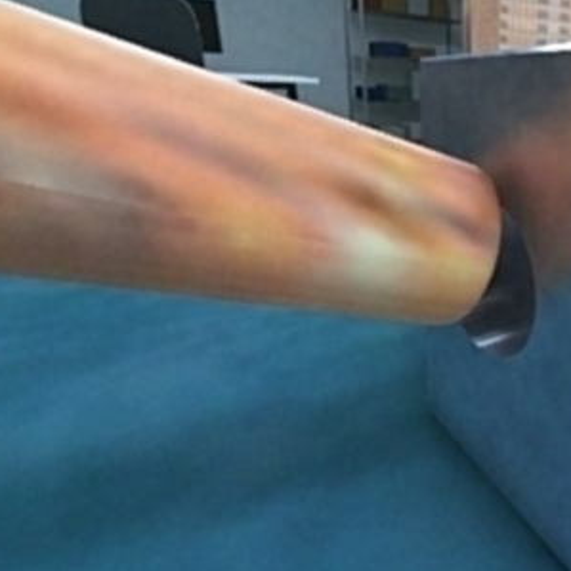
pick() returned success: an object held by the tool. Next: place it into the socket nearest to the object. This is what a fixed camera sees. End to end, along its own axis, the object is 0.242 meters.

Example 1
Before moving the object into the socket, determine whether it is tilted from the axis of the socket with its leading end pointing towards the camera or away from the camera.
Away
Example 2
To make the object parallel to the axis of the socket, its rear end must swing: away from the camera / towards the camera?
Away
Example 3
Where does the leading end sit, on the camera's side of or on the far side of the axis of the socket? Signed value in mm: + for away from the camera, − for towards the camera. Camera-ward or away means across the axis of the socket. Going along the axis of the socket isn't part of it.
-0.7
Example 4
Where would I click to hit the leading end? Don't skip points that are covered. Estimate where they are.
x=455, y=246
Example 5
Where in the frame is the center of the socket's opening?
x=482, y=277
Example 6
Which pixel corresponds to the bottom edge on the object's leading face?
x=448, y=327
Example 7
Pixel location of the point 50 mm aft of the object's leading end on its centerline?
x=30, y=148
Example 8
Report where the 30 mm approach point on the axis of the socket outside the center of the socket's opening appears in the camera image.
x=293, y=320
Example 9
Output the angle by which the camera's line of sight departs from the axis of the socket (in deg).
58.9 degrees
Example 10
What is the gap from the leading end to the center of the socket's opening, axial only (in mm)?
4.3 mm
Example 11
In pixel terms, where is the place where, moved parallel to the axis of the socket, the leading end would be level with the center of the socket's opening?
x=477, y=242
